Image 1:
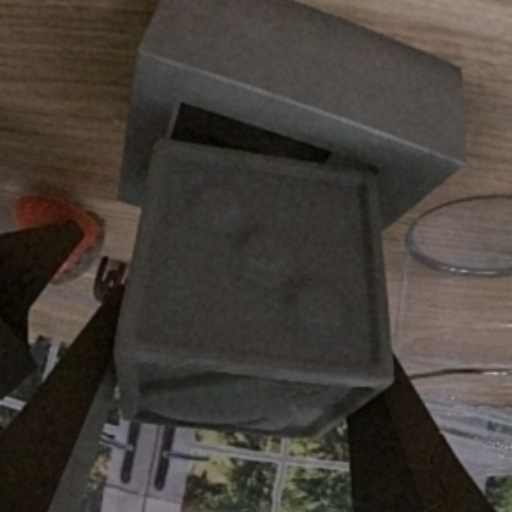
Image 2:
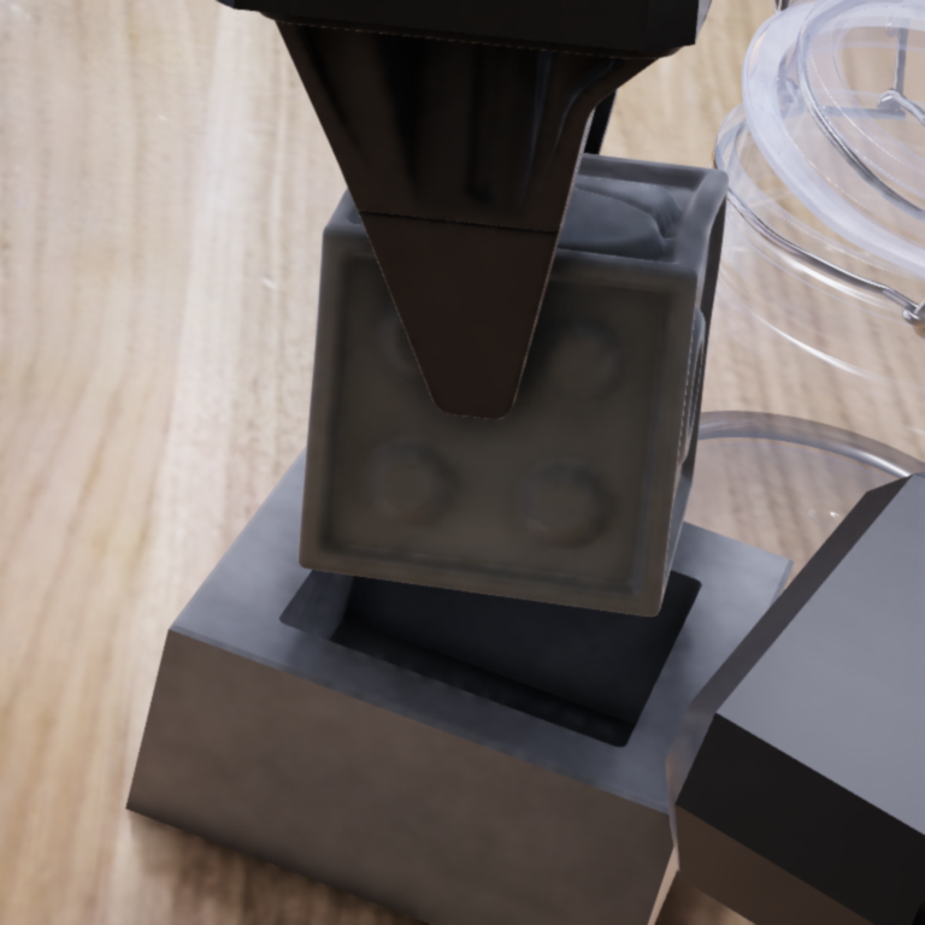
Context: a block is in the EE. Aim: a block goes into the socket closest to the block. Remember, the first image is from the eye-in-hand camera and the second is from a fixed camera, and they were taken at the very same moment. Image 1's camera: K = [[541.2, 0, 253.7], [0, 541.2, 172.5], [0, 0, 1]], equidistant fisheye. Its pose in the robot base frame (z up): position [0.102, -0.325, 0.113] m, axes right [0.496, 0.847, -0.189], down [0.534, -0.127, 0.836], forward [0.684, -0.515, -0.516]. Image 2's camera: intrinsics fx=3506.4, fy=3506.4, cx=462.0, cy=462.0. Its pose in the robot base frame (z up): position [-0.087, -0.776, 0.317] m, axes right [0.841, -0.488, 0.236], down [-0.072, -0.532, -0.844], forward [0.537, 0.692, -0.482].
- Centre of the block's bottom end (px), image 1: [248, 217]
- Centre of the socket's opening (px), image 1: [252, 184]
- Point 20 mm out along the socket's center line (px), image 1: [238, 245]
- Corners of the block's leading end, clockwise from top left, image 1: [156, 134], [375, 170], [315, 276], [148, 253]
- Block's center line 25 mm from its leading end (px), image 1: [243, 297]
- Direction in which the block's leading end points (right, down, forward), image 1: [0.04, -0.76, 0.65]
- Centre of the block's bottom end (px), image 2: [501, 529]
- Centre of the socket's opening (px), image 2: [498, 600]
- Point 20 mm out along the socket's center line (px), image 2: [529, 494]
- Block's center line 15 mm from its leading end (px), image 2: [510, 439]
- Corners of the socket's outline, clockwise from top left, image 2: [384, 466], [704, 581], [624, 749], [276, 621]
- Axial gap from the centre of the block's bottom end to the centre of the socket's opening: 12.1 mm
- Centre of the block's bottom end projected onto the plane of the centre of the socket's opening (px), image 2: [483, 593]
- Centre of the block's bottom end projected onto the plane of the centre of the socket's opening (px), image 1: [256, 180]
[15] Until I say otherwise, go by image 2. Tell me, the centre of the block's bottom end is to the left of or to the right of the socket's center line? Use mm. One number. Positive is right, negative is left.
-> -2.6
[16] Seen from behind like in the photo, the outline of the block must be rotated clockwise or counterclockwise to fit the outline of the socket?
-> clockwise
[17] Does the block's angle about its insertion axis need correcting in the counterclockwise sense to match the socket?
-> No.
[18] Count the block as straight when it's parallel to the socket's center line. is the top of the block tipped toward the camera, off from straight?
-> no
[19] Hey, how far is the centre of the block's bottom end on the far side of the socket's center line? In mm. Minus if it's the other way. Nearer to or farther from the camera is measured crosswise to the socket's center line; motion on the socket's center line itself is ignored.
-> 0.9
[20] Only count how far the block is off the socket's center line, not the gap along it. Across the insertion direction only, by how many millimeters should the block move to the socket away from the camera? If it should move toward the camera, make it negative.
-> -0.9 mm
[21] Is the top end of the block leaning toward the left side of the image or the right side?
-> Left side
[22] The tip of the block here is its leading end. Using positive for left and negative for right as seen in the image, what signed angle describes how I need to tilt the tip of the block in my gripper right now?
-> 10°
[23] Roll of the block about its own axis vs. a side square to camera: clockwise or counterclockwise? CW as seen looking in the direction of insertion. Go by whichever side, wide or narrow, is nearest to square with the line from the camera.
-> Clockwise
